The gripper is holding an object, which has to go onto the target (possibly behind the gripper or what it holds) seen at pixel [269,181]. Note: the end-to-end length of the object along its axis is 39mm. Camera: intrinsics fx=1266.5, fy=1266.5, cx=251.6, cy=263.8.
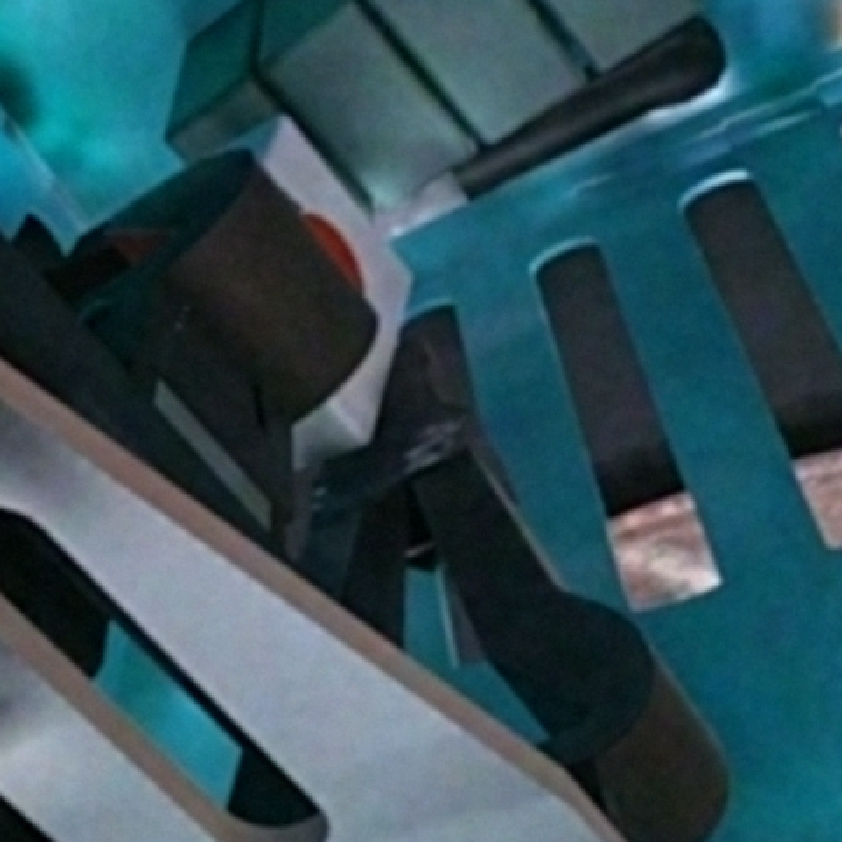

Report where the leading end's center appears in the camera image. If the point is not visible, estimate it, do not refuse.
(301, 220)
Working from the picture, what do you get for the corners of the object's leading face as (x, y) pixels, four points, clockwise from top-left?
(187, 165), (285, 109), (415, 275), (316, 319)
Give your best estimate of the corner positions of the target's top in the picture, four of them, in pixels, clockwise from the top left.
(157, 141), (246, 75), (378, 220), (290, 277)
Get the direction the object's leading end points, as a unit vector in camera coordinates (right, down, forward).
[0.25, -0.59, 0.77]
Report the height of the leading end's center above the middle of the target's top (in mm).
16.6
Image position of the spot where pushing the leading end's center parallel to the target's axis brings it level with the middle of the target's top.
(304, 168)
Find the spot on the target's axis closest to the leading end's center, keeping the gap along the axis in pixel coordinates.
(264, 234)
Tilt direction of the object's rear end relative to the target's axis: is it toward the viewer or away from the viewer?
Away
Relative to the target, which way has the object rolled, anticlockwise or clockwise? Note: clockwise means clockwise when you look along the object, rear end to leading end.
Clockwise
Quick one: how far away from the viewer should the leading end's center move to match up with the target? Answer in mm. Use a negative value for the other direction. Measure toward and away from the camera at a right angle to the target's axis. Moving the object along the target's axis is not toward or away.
3.1
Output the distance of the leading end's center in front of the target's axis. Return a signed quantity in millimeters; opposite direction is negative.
3.1
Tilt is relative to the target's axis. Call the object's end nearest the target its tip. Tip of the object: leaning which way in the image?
Right
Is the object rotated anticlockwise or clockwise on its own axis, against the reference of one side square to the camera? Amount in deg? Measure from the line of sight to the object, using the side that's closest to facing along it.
35° clockwise
